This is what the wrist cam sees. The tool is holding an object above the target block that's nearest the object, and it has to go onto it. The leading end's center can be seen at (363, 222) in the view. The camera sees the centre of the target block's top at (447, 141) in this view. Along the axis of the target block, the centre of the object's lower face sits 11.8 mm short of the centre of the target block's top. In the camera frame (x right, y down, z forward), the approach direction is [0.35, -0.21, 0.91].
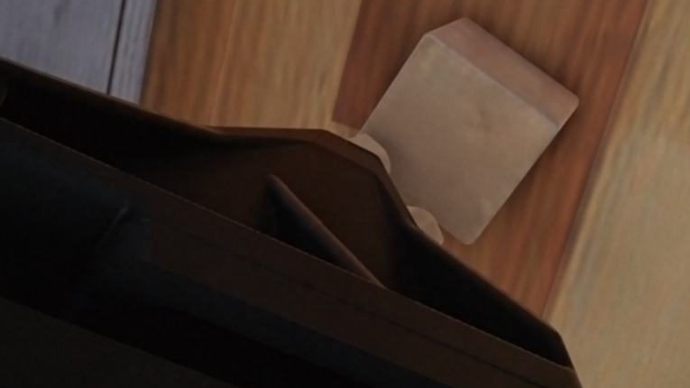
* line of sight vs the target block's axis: 20°
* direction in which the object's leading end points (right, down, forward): [0.45, -0.16, 0.88]
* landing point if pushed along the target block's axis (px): (383, 205)
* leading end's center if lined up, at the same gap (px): (430, 156)
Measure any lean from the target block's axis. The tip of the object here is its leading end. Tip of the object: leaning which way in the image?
Right
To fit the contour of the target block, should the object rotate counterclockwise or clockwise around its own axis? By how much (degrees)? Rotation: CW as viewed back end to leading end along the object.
14° counterclockwise
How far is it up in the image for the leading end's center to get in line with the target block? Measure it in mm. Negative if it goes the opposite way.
13.8
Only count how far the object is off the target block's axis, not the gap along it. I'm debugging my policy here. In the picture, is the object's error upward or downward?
Downward
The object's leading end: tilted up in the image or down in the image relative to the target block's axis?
down
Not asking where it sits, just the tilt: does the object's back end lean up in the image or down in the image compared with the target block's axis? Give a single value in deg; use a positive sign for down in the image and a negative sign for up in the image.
-2
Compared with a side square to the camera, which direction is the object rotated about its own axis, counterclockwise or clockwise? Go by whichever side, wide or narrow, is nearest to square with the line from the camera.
counterclockwise
